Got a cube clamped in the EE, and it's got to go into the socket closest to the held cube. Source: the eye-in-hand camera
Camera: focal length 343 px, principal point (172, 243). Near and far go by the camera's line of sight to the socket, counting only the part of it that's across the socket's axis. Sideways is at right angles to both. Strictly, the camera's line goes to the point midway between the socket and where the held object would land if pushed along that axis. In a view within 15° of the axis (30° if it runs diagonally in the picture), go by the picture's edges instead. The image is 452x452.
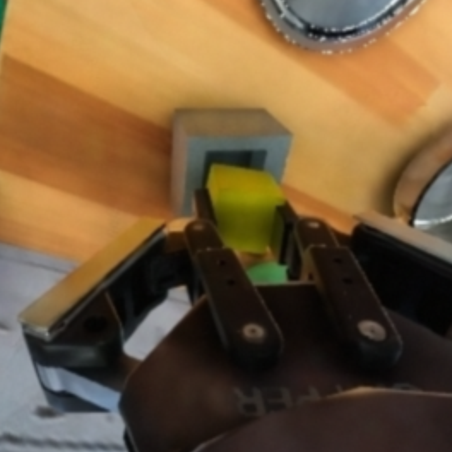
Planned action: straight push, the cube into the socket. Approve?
Not yet. Tilt the cube's tail end 4 degrees right and 8 degrees away from the camera, pivoting on its leading end. Roll it 8 degrees counterclockwise, as seen from its tail end. Move the cube 3.2 mm right and 5.8 mm towards the camera. Then push it straight in.

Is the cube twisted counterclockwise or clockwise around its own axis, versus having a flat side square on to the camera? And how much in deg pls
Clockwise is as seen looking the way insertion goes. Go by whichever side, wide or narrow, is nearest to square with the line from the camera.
clockwise, 33 degrees
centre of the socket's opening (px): (232, 179)
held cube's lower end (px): (233, 194)
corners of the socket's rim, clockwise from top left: (205, 150), (267, 149), (255, 204), (199, 206)
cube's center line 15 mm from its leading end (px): (238, 208)
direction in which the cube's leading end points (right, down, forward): [-0.01, -0.55, 0.84]
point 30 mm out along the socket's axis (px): (251, 211)
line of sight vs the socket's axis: 33 degrees
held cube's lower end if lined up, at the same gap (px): (234, 182)
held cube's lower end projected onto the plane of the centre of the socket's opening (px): (231, 191)
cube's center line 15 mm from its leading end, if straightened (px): (242, 210)
